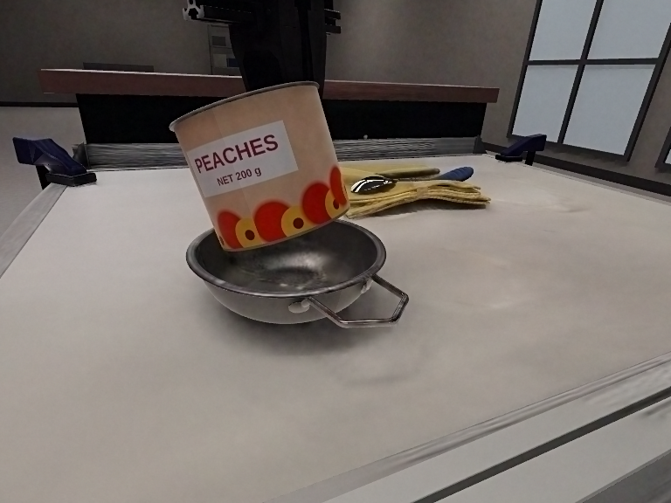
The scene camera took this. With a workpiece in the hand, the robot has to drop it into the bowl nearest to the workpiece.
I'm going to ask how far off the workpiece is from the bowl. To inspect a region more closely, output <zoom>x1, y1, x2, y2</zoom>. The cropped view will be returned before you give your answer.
<zoom>90, 100, 440, 450</zoom>
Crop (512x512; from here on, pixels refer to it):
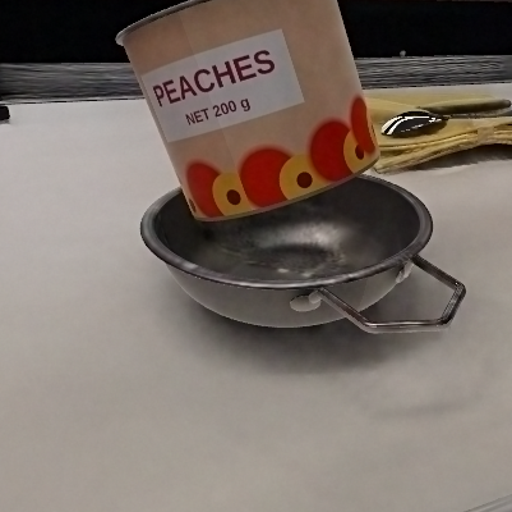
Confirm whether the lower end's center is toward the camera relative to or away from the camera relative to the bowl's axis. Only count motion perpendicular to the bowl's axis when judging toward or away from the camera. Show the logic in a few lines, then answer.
Lower end at (288, 182), bowl at (291, 211)
Gap along the axis ≈ 13.3 mm
Pushed straight in, it lands at (288, 219)
Its miss has a component of 8.4 px toward the camera
Scale that way ≈ 1.2 px/mm
Offset = 8.4 / 1.2 = 7.0 mm
=> Toward
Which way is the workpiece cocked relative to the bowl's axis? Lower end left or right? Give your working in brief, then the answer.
Lower end at (288, 182)
50 mm back along its center line: (235, 27)
If it were straight, that would be at (286, 20)
The difference has a component of 52.7 px left
At about 3.43 px/mm, that's 52.7 / 3.43 = 15.4 mm
Its tail end leans asin(15.4 / 50) = 18° that way, so its lower end points right
=> Right
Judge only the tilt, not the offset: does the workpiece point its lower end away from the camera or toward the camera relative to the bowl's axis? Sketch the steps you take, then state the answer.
If it were straight, the workpiece would be seen about 69° from end-on
It's seen about 80° from end-on
Its tail end leans 80 - 69 = 11° away from the camera, so its lower end points toward the camera
=> Toward
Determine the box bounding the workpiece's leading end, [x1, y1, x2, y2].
[193, 150, 381, 221]
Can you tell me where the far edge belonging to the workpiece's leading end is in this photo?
(292, 165)
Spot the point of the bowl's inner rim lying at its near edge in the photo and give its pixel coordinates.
(292, 278)
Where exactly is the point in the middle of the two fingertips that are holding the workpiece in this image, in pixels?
(288, 20)
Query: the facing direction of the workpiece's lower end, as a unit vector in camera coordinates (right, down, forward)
[0.29, 0.92, 0.28]
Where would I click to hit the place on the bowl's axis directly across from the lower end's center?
(290, 175)
